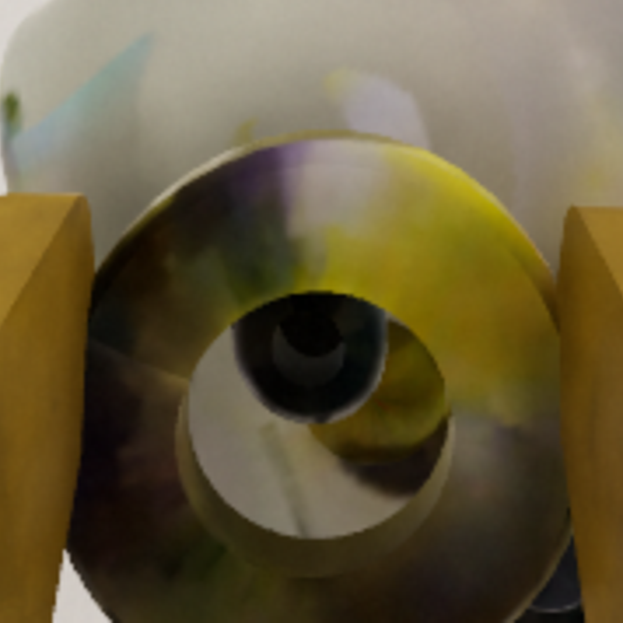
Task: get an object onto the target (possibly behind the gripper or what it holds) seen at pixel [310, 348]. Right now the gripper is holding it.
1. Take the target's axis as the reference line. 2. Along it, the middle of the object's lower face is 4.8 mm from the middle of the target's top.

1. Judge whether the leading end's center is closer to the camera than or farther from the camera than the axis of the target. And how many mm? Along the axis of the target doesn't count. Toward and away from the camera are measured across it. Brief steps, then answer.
Leading end at [312, 398], target at [310, 348]
Gap along the axis ≈ 4.8 mm
Pushed straight on, it lands at [315, 371]
Its miss has a component of 22.0 px farther from the camera
Scale that way ≈ 14.14 px/mm
Offset = 22.0 / 14.14 = 1.6 mm
Final answer: 1.6 mm farther
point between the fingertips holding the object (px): [324, 265]
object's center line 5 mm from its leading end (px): [310, 429]
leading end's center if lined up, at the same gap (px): [307, 374]
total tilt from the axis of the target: 1°
